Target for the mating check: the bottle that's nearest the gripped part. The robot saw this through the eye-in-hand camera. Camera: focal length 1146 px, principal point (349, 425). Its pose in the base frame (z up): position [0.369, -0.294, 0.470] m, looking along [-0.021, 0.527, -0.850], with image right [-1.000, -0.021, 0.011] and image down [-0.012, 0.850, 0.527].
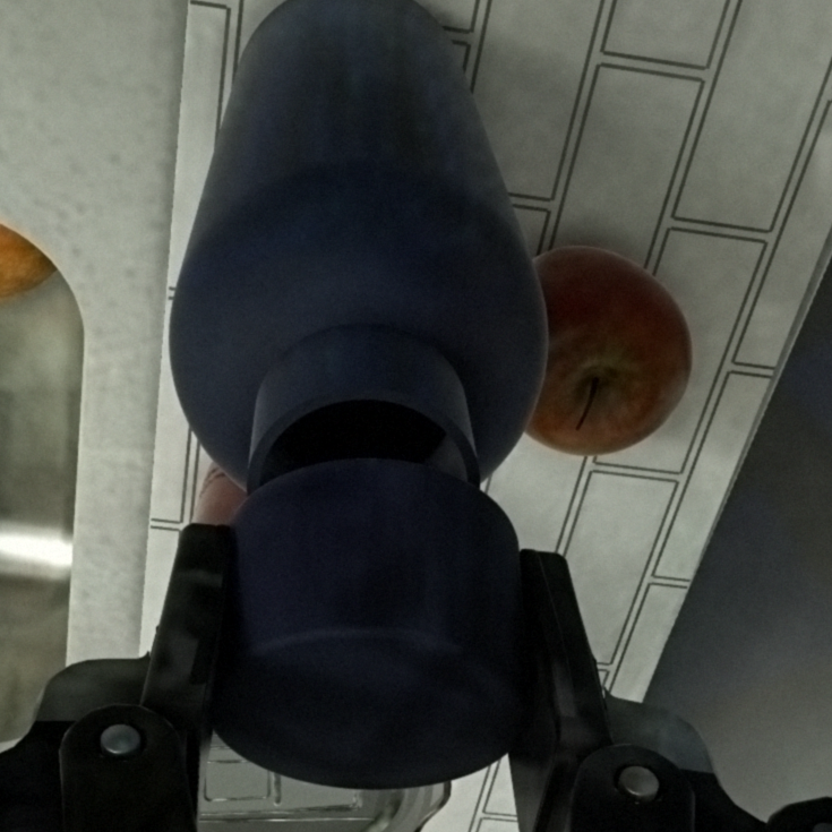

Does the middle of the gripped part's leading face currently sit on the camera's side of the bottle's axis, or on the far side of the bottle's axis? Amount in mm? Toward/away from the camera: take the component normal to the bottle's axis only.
Far side, 0.5 mm
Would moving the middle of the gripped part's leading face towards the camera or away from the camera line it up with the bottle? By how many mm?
Towards, 0.5 mm
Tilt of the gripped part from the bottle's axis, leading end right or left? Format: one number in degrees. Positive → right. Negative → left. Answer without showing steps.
3
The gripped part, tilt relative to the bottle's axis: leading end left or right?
Right
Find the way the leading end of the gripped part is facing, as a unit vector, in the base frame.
[-0.04, -0.28, -0.96]
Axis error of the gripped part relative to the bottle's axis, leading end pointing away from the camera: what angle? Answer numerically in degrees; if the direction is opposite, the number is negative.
-16
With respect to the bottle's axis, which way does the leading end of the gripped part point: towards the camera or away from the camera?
Towards
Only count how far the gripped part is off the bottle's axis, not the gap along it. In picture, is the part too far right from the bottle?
Yes
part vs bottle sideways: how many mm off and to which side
0.8 mm, right
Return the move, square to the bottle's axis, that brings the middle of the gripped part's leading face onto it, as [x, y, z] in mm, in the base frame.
[0.9, -0.4, 0.0]
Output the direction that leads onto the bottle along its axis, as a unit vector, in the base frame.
[0.00, 0.00, -1.00]
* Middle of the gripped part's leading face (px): (371, 549)
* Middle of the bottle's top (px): (363, 489)
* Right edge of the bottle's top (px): (481, 484)
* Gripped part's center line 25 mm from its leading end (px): (367, 705)
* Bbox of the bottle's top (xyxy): [247, 388, 480, 579]
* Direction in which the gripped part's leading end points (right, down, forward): [0.04, -0.74, 0.67]
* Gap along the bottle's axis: 14.6 mm
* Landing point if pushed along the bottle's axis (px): (368, 491)
